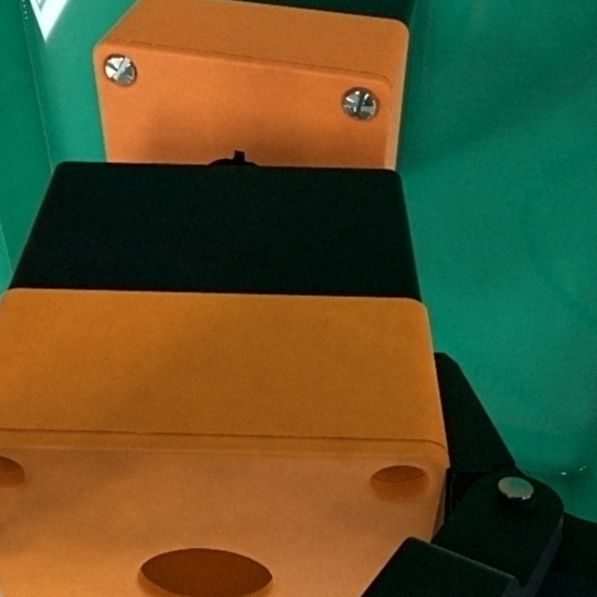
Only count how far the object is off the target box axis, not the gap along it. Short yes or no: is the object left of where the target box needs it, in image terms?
No

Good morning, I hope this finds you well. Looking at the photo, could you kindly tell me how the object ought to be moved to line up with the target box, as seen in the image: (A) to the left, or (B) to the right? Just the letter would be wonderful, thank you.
A

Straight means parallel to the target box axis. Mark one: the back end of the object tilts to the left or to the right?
right

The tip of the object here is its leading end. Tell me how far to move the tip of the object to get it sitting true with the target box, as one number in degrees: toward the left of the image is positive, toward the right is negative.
-13°

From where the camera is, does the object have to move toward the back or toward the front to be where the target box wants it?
front

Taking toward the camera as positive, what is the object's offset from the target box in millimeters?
-3 mm

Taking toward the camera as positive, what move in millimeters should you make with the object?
3 mm
